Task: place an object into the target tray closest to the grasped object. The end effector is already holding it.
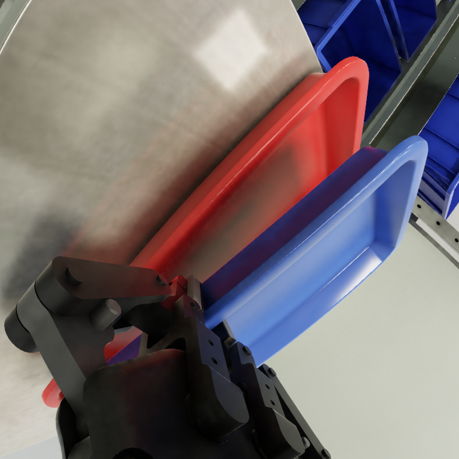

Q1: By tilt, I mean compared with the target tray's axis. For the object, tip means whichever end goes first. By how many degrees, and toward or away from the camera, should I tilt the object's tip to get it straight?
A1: 7 degrees, toward the camera.

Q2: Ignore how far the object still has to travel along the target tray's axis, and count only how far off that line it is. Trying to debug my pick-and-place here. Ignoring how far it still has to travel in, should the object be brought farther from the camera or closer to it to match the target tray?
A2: Farther

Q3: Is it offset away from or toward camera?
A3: Toward

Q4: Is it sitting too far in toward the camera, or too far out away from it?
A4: Too far in toward the camera

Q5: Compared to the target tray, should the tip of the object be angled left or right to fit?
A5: Left.

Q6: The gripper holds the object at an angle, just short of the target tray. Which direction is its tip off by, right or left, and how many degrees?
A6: Right, 7 degrees

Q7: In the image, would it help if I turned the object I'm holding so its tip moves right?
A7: No
